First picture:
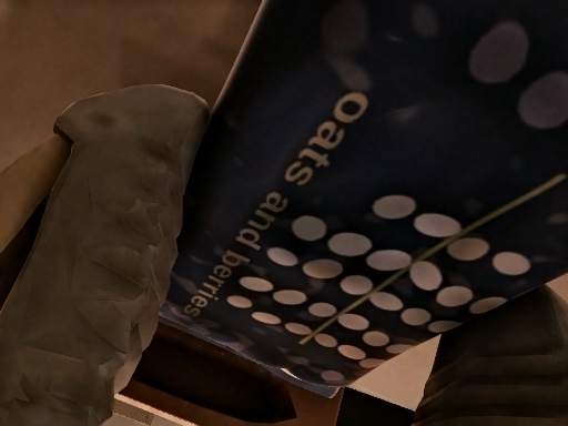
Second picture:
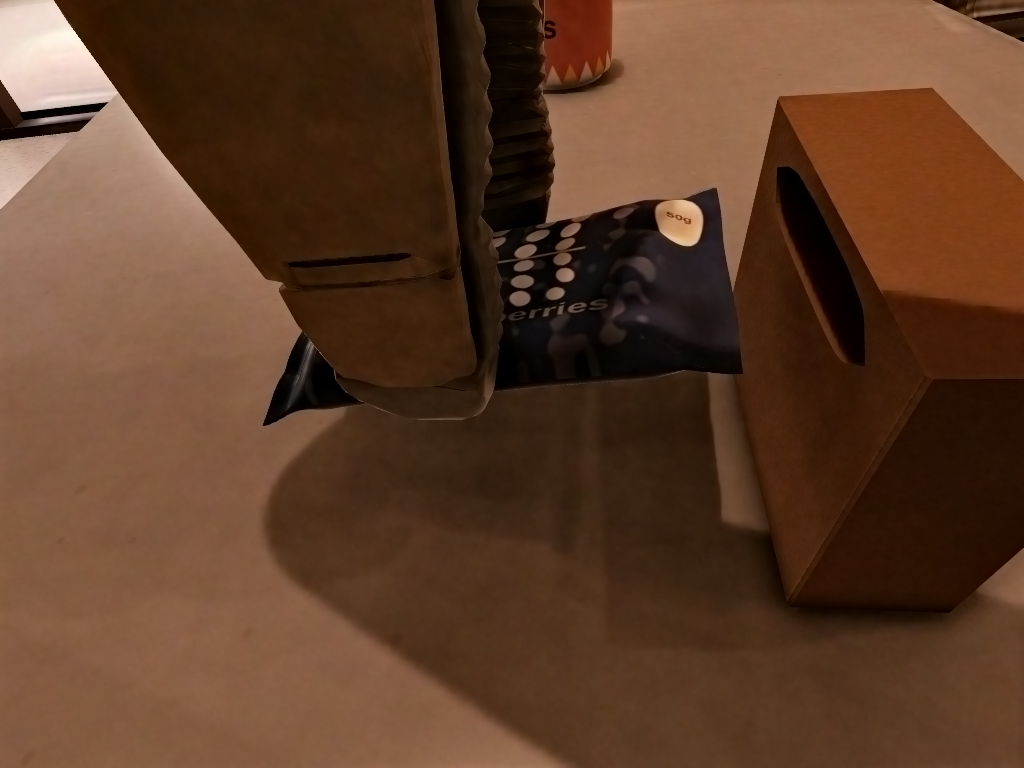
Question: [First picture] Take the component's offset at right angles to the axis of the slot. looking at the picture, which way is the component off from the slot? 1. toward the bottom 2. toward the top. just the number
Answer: 2
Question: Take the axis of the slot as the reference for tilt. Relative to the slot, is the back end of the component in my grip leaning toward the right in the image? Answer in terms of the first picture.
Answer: Yes
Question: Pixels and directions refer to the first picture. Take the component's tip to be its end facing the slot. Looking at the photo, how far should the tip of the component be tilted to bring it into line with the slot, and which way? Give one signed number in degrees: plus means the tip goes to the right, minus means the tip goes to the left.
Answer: 9°
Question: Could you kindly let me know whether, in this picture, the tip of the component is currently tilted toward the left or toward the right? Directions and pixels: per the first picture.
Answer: The tip is tilted toward the left.
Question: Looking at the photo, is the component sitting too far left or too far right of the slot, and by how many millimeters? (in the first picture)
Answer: Too far right, 5.8 mm
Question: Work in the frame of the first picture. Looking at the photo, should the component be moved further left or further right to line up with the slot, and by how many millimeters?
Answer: Further left, 5.8 mm
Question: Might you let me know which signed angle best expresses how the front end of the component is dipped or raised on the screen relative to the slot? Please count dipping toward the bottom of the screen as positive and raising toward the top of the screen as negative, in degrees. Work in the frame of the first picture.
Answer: +10°
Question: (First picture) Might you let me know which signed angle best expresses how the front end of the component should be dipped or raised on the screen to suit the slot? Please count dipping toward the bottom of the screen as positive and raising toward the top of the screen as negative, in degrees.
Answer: -10°
